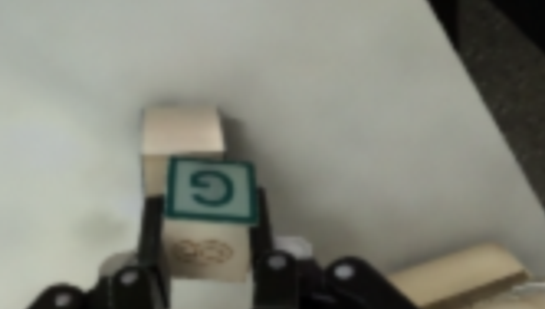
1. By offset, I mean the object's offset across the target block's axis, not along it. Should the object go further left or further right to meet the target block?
left
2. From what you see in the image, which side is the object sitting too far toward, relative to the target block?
The right
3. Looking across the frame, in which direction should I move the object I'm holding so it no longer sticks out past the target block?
To the left.
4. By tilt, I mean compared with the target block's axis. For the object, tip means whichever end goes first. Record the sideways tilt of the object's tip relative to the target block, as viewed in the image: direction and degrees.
Right, 4.5°
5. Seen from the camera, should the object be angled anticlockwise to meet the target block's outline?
Yes
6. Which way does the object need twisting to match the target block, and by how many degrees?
Counterclockwise, 4.6°
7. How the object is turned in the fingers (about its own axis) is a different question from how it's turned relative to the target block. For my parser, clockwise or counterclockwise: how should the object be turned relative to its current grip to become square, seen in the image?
counterclockwise
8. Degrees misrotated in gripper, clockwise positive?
+11.9°
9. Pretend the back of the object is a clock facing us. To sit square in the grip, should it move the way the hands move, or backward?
It should move backward, 11.9°.
